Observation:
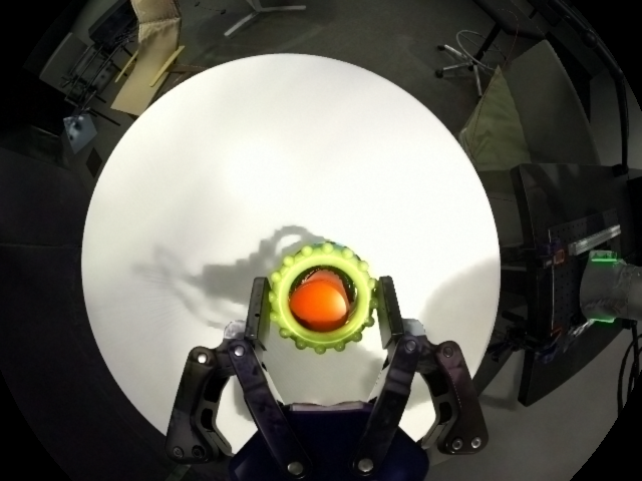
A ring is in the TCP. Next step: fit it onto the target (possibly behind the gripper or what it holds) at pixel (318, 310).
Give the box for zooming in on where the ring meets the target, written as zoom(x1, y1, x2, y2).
zoom(250, 220, 390, 360)
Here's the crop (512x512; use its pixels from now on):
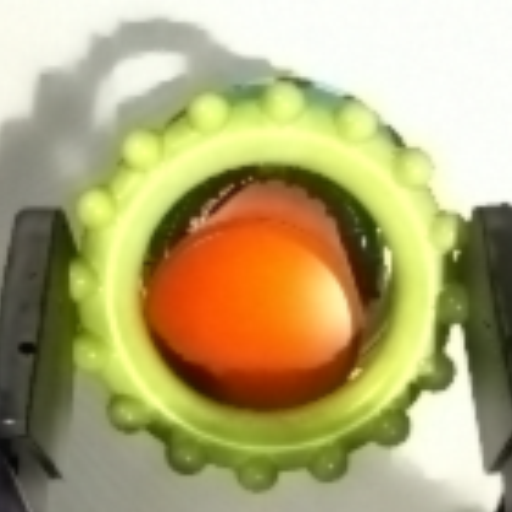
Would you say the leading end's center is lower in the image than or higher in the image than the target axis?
Higher
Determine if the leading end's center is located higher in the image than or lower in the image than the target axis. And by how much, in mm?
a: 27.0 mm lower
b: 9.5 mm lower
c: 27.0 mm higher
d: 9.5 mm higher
d
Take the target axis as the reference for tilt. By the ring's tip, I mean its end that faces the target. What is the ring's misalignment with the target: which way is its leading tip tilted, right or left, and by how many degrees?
Left, 5 degrees
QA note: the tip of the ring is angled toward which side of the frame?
Left
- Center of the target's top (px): (250, 332)
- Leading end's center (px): (266, 283)
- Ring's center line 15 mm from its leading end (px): (269, 301)
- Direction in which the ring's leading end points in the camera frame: [-0.03, 0.06, 1.00]
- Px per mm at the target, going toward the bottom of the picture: 5.4
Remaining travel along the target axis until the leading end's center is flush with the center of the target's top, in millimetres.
Can't tell exactly when looking along the axis: about 0 to 14 mm. A side view would settle it.
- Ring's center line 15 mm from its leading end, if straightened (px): (261, 302)
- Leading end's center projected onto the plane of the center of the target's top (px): (267, 280)
